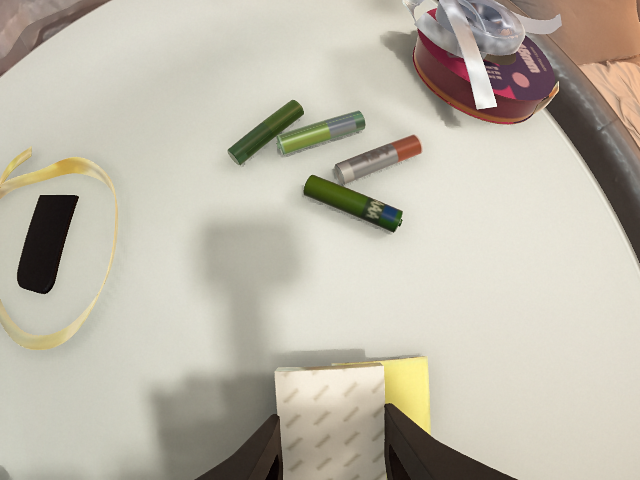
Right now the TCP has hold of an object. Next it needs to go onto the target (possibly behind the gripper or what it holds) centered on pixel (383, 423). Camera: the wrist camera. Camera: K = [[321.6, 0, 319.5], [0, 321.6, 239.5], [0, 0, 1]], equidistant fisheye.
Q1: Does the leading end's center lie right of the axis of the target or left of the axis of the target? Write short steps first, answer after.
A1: Leading end at (332, 430), target at (383, 423)
Gap along the axis ≈ 7.7 mm
Pushed straight on, it lands at (332, 425)
Its miss has a component of 50.9 px left
Scale that way ≈ 2.62 px/mm
Offset = 50.9 / 2.62 = 19.4 mm
Answer: Left
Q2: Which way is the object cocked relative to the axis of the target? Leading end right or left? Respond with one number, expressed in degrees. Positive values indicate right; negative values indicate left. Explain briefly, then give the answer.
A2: Leading end at (332, 430)
10 mm back along its center line: (332, 441)
If it were straight, that would be at (332, 438)
The difference has a component of 0.2 px right
At about 3.06 px/mm, that's 0.2 / 3.06 = 0.1 mm
Its back end leans asin(0.1 / 10) = 1° that way, so its leading end points left
Answer: -1
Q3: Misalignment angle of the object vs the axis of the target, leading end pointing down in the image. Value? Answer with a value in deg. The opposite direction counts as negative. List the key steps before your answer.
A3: Leading end at (332, 430)
10 mm back along its center line: (332, 441)
If it were straight, that would be at (332, 438)
The difference has a component of 3.3 px down in the image
At about 2.75 px/mm, that's 3.3 / 2.75 = 1.2 mm
Its back end leans asin(1.2 / 10) = 7° that way, so its leading end points up in the image
Answer: -7
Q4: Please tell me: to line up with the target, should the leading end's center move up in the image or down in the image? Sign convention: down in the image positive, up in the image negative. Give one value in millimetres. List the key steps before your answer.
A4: Leading end at (332, 430), target at (383, 423)
Gap along the axis ≈ 7.7 mm
Pushed straight on, it lands at (332, 425)
Its miss has a component of 0.6 px down in the image
Scale that way ≈ 2.42 px/mm
Offset = 0.6 / 2.42 = 0.2 mm
Answer: -0.2
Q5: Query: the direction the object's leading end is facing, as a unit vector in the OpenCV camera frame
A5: [0.02, 0.21, 0.98]
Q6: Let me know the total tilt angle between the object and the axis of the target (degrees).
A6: 7°
